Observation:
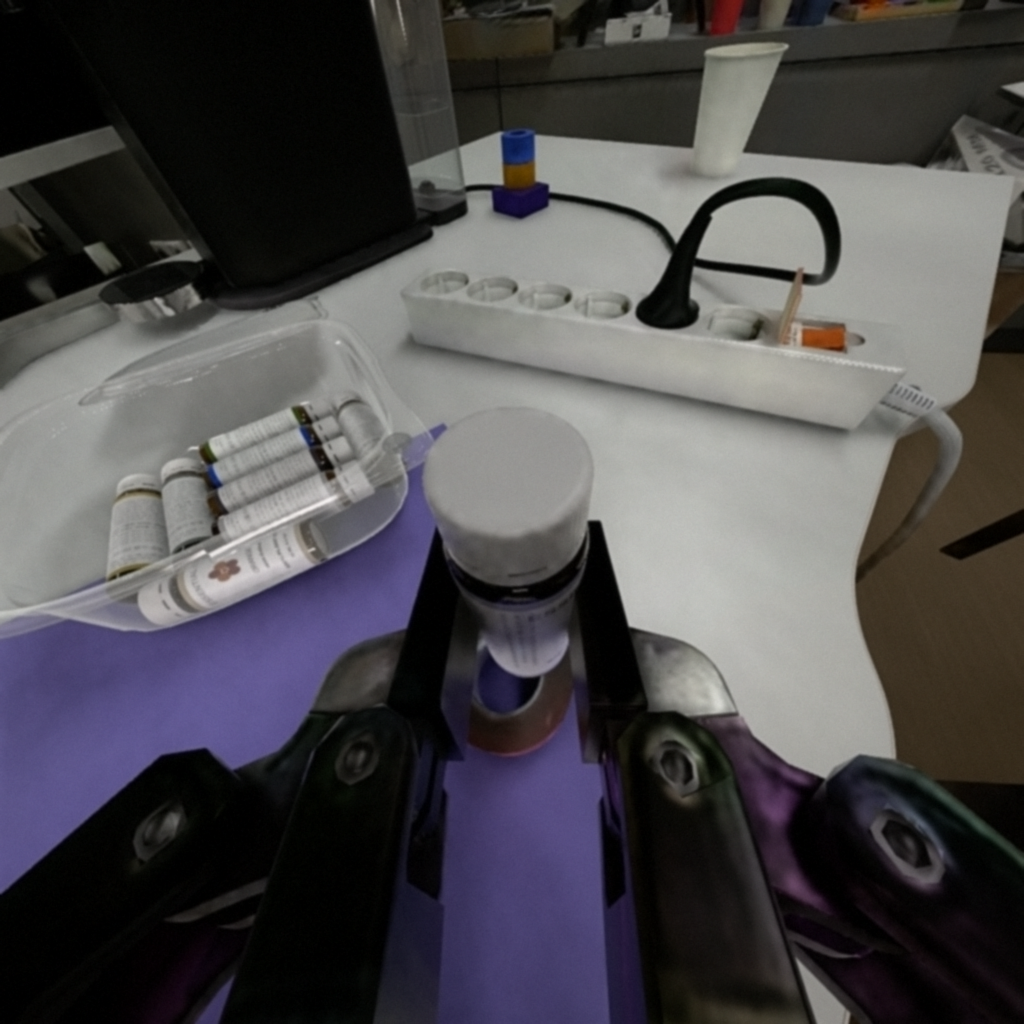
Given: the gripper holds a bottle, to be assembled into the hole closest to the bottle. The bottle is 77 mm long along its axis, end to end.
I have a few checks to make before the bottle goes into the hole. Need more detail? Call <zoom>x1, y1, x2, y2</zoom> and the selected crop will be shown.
<zoom>420, 440, 730, 750</zoom>
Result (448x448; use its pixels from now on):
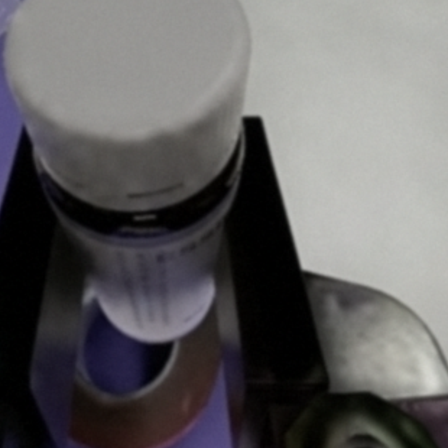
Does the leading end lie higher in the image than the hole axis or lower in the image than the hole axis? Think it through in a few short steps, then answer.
Leading end at (155, 284), hole at (122, 333)
Gap along the axis ≈ 33.1 mm
Pushed straight in, it lands at (159, 320)
Its miss has a component of 13.0 px toward the top of the picture
Scale that way ≈ 4.16 px/mm
Offset = 13.0 / 4.16 = 3.1 mm
Answer: higher
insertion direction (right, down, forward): [0.07, 0.56, 0.82]
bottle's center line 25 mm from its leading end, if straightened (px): (150, 241)
